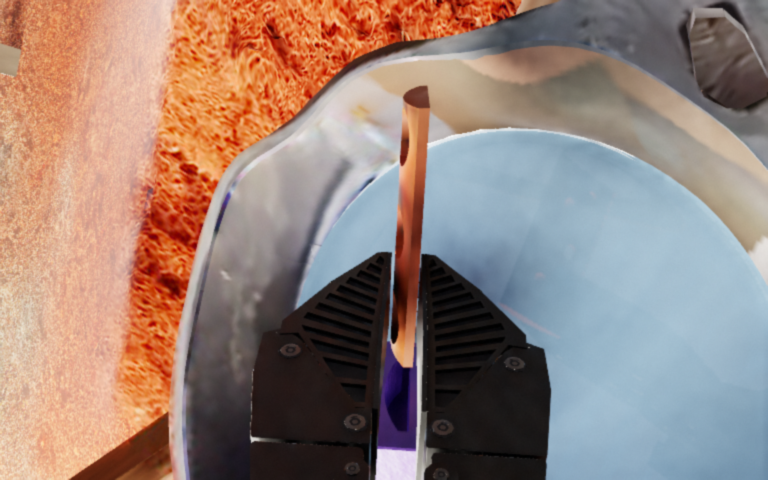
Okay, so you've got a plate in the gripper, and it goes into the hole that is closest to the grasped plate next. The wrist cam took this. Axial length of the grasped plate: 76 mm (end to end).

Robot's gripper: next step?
Tilt the plate's back end 10 degrees towards the camera, pivoting on its leading end. Shift the plate 2.5 mm away from the camera. Then slide it straight in.

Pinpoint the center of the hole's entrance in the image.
(397, 389)

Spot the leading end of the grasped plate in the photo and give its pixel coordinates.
(401, 337)

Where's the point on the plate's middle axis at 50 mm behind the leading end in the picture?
(409, 185)

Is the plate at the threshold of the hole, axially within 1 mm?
no

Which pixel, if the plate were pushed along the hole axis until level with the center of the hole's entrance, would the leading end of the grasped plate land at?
(398, 394)
